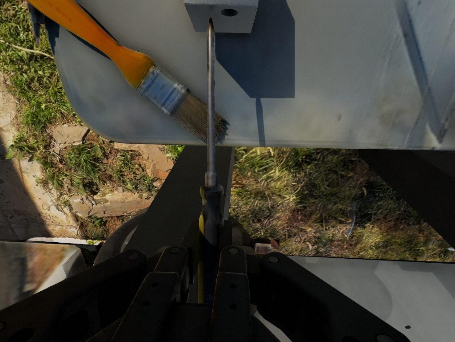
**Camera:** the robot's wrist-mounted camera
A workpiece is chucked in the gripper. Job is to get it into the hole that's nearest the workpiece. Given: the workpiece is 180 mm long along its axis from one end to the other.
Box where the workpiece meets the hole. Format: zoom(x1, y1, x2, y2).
zoom(160, 0, 260, 100)
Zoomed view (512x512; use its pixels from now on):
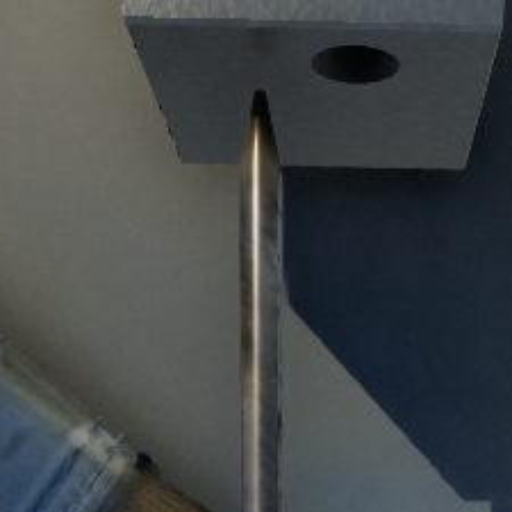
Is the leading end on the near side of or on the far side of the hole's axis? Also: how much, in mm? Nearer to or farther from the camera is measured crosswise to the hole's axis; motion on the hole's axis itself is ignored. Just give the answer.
far side, 2.1 mm
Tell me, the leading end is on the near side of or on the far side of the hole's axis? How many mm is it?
far side, 2.1 mm
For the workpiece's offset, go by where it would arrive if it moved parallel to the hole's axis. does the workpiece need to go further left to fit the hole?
no
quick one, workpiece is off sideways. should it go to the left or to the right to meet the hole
to the right
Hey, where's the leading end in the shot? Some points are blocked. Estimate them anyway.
(260, 91)
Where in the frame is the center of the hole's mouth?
(355, 65)
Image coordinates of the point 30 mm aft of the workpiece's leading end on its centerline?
(259, 396)
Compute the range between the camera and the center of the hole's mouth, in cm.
14.9 cm
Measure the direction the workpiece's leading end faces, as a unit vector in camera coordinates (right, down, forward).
[0.02, -0.98, -0.21]
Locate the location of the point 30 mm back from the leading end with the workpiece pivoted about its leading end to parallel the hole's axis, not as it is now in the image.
(258, 397)
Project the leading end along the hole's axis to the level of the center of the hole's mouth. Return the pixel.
(260, 69)
